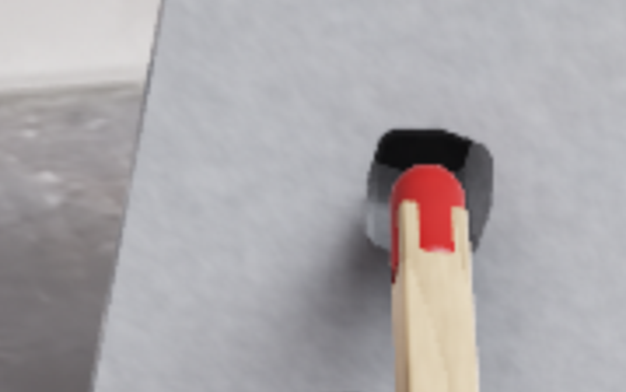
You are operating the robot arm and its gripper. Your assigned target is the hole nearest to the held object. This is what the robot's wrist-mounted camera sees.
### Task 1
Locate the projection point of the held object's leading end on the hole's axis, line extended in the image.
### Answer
(429, 200)
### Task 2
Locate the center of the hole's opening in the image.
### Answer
(429, 195)
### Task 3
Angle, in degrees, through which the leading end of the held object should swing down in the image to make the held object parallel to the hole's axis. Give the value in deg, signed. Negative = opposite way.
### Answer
24
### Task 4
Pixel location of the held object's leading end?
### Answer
(426, 179)
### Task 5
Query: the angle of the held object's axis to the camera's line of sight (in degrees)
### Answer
39°
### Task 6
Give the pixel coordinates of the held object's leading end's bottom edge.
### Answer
(426, 204)
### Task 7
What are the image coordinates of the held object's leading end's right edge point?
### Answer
(456, 178)
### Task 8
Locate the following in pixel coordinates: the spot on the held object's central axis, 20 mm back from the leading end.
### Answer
(433, 328)
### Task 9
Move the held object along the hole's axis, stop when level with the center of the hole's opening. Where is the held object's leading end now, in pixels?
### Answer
(425, 175)
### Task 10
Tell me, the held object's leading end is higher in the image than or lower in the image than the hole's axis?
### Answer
higher
